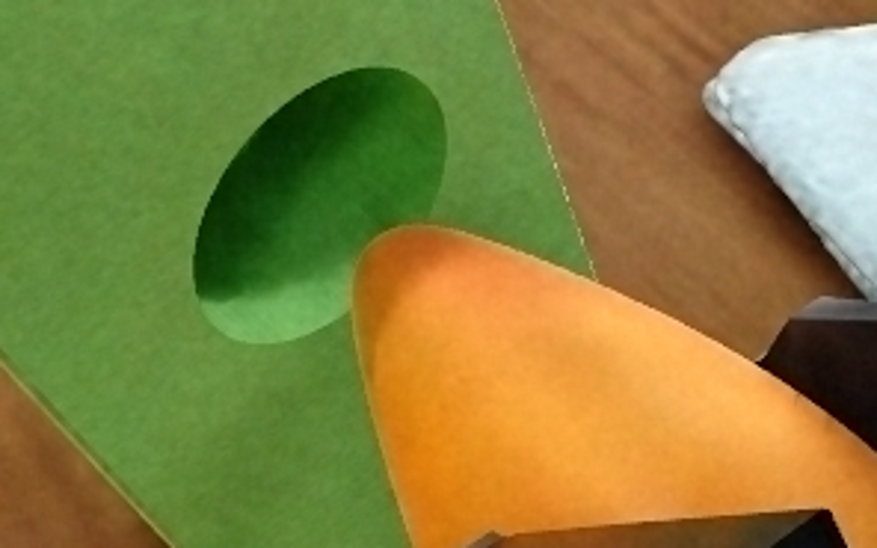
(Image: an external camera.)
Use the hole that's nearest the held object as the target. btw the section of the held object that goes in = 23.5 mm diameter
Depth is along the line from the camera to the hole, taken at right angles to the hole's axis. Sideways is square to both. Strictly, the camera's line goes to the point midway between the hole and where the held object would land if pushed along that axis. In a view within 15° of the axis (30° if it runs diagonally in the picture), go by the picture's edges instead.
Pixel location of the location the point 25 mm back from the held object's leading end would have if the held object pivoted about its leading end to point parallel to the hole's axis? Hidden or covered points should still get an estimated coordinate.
(602, 427)
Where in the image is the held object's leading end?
(378, 246)
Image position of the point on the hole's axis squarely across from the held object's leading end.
(358, 235)
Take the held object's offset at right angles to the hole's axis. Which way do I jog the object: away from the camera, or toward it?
toward
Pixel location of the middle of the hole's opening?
(326, 209)
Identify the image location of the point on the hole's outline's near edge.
(244, 143)
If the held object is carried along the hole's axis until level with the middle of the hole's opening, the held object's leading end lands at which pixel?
(346, 220)
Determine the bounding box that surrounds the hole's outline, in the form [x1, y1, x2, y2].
[194, 66, 446, 343]
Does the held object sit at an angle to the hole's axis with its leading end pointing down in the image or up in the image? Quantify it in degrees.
Up, 8°
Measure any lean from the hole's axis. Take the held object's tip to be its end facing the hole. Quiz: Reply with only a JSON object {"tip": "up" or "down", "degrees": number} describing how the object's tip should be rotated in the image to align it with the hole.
{"tip": "down", "degrees": 8}
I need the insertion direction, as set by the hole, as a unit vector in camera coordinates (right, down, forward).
[-0.68, -0.51, 0.53]
